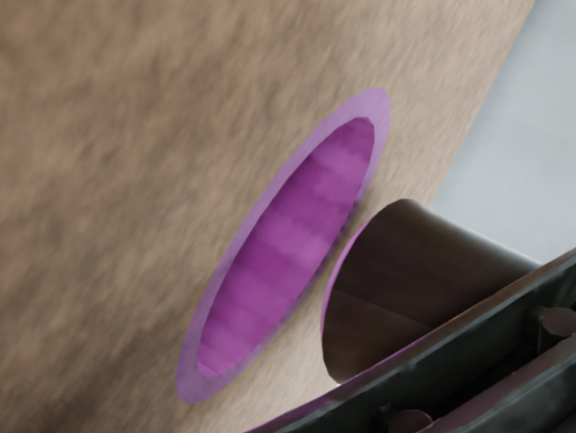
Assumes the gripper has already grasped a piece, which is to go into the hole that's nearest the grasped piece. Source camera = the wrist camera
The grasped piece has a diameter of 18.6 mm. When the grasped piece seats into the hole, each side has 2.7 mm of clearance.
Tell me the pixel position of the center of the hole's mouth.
(291, 249)
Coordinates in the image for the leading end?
(362, 285)
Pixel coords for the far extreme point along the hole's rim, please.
(319, 266)
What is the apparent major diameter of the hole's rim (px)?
306
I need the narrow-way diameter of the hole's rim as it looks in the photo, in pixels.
76
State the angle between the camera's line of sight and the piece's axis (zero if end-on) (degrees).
63
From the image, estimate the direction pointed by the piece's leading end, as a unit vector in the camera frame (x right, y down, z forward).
[-0.84, -0.32, 0.44]
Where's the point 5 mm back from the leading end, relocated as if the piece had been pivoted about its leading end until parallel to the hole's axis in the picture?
(406, 313)
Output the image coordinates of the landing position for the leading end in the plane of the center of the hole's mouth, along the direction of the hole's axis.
(328, 264)
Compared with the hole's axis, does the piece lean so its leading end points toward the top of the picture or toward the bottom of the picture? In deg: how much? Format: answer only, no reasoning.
9° down
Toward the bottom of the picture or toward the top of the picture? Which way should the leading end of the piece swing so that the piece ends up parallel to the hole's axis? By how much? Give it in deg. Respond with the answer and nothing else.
9° up
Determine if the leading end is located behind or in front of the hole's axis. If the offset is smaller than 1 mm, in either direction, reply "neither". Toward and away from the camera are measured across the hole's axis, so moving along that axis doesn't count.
Behind
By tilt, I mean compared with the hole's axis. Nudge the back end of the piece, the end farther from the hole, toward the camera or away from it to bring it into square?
Away from it
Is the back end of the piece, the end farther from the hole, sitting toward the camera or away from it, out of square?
Toward the camera
